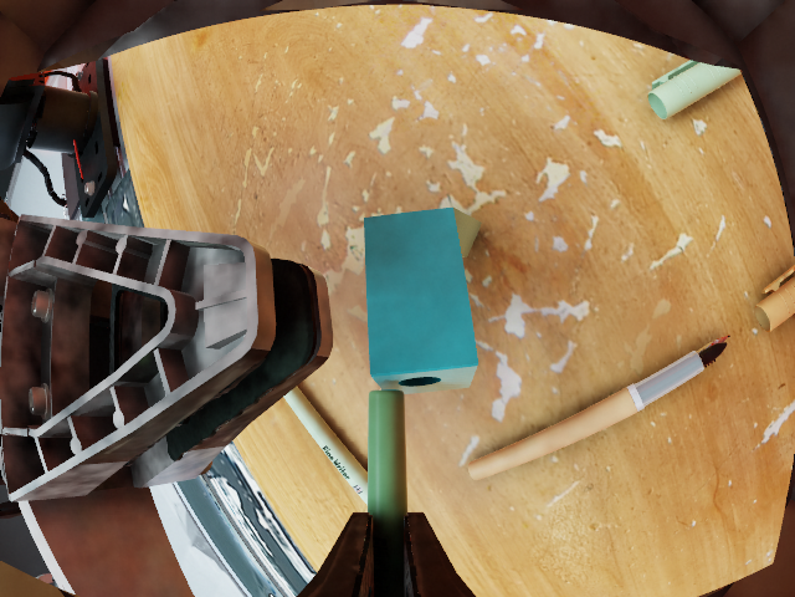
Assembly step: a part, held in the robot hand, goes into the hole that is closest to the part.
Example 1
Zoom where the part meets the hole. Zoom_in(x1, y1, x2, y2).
zoom_in(270, 330, 440, 500)
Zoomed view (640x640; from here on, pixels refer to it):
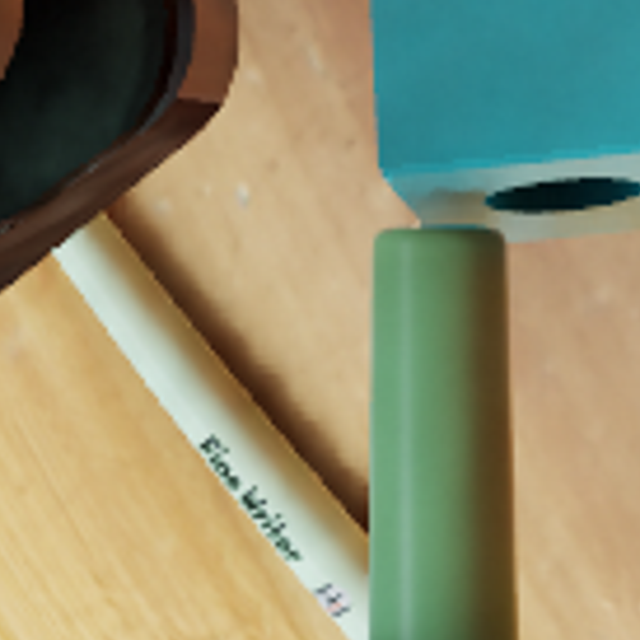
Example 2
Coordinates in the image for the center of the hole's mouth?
(564, 196)
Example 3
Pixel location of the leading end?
(439, 227)
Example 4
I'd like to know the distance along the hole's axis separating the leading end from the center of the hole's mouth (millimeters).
2 mm
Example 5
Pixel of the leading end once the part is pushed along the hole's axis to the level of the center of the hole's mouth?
(437, 198)
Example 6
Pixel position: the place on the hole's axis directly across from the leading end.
(567, 224)
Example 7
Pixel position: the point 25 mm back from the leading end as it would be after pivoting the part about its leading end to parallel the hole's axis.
(464, 588)
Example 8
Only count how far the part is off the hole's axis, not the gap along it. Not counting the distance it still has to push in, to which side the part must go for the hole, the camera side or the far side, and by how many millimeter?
To the far side, 3 mm.
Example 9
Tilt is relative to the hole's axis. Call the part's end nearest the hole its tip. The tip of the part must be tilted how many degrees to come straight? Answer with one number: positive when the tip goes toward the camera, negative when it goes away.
-9°
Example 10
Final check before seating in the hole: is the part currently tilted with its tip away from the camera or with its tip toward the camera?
It is tilted with its tip 9° toward the camera.
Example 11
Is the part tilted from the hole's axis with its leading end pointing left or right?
right
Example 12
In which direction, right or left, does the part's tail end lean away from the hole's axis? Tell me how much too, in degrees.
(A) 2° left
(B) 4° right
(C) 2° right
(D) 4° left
D
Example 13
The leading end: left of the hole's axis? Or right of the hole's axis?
left
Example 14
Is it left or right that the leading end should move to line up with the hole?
right
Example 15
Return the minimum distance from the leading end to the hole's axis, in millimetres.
9 mm
